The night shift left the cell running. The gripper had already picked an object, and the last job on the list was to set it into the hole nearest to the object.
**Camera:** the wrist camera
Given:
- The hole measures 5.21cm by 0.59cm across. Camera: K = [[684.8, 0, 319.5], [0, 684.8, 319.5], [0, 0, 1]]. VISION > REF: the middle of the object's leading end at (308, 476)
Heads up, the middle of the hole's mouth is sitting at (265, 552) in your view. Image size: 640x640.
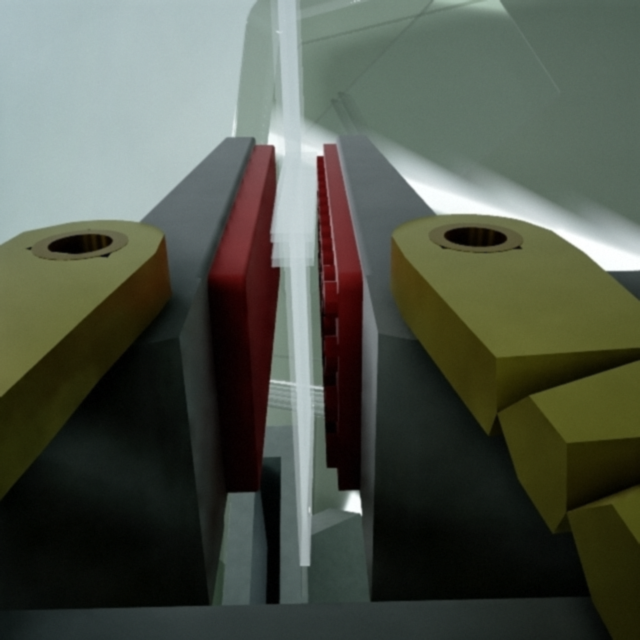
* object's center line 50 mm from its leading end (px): (298, 231)
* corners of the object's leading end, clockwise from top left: (307, 408), (314, 408), (309, 570), (300, 570)
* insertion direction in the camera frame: [0.03, 0.80, 0.60]
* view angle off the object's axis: 51.2°
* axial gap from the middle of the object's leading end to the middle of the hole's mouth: 20.1 mm
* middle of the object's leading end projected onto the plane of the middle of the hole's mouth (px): (312, 538)

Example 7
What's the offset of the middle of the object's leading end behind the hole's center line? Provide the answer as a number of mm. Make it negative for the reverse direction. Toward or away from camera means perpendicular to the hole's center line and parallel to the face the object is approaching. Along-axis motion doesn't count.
2.0

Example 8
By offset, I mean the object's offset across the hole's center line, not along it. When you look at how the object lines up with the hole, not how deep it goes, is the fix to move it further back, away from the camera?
No

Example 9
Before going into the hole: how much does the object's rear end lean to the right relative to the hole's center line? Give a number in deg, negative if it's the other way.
1.4

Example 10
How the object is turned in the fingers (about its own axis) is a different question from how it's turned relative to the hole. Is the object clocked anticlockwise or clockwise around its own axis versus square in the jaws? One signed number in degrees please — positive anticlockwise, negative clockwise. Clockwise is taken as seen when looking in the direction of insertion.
-1.5

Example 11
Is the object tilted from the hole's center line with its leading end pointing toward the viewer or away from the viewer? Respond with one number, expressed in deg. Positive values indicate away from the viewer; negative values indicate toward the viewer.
-11.1

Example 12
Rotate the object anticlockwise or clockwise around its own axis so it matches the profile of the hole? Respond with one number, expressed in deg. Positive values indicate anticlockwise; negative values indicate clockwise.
2.3
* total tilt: 11.2°
